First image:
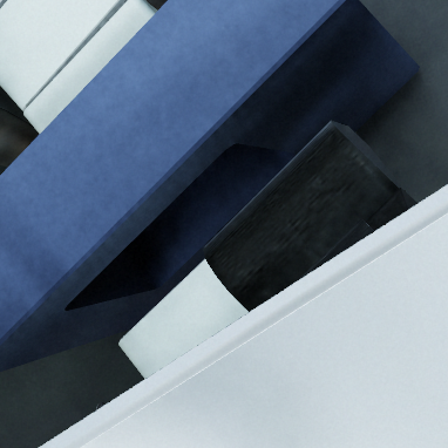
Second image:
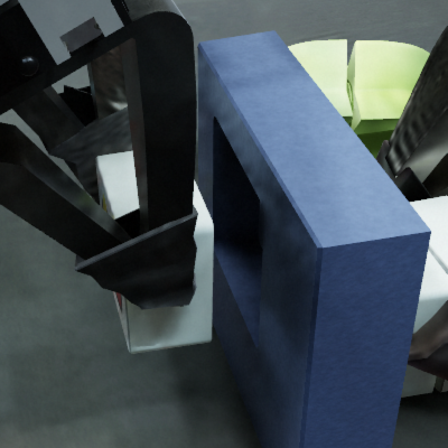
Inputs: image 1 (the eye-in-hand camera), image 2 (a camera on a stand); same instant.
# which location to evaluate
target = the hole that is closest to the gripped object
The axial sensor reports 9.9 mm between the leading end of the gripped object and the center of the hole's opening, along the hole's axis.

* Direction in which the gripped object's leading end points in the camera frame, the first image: [-0.64, -0.71, 0.29]
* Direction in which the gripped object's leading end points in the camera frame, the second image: [0.99, -0.14, 0.00]
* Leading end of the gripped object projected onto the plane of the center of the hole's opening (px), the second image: (233, 235)
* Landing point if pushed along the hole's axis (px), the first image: (191, 229)
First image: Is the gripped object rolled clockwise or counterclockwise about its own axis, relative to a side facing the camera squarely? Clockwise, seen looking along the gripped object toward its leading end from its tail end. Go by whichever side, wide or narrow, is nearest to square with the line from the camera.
Counterclockwise
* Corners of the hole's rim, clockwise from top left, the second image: (213, 112), (264, 206), (258, 351), (212, 248)
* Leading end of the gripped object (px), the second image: (194, 241)
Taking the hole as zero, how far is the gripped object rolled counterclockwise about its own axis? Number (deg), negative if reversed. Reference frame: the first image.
+1
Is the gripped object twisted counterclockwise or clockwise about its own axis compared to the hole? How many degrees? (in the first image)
Counterclockwise, 1°
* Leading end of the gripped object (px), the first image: (223, 267)
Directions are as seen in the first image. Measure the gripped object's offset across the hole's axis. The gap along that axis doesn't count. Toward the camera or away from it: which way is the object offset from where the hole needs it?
Away
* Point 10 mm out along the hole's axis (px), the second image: (195, 236)
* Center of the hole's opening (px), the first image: (190, 225)
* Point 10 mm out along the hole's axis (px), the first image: (224, 264)
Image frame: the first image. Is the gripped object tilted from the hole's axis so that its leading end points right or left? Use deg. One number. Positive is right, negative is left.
+1
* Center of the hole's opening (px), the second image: (235, 230)
